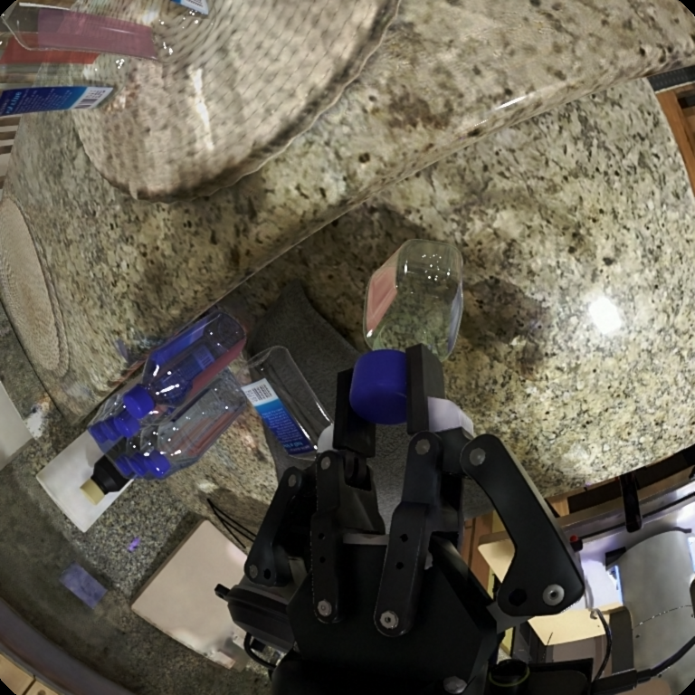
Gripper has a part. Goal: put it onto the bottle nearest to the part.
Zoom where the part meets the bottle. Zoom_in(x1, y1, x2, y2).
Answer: zoom_in(330, 300, 470, 440)
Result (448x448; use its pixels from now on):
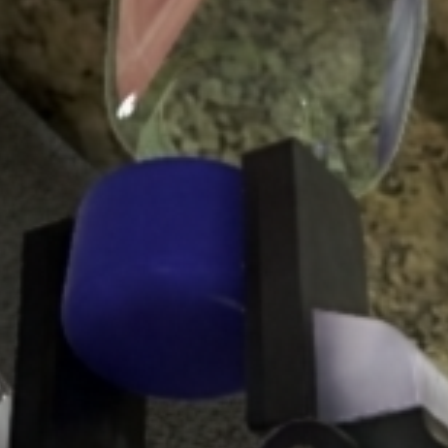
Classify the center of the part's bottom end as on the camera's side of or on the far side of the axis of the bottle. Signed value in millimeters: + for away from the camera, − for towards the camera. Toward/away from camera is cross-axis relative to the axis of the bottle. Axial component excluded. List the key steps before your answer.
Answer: Leading end at (190, 231), bottle at (214, 168)
Gap along the axis ≈ 21.6 mm
Pushed straight on, it lands at (219, 159)
Its miss has a component of 10.5 px towards the camera
Scale that way ≈ 5.57 px/mm
Offset = 10.5 / 5.57 = 1.9 mm
So: -1.9
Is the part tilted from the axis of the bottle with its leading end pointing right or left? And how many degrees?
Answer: 13 degrees left
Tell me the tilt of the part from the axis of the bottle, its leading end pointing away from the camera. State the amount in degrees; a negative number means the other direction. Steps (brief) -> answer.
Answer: Leading end at (190, 231)
20 mm back along its center line: (175, 354)
If it were straight, that would be at (154, 314)
The difference has a component of 35.0 px away from the camera
At about 6.18 px/mm, that's 35.0 / 6.18 = 5.7 mm
Its rear end leans asin(5.7 / 20) = 17° that way, so its leading end points towards the camera
So: -17
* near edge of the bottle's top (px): (242, 100)
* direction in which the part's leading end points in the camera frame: [0.17, -0.73, 0.66]
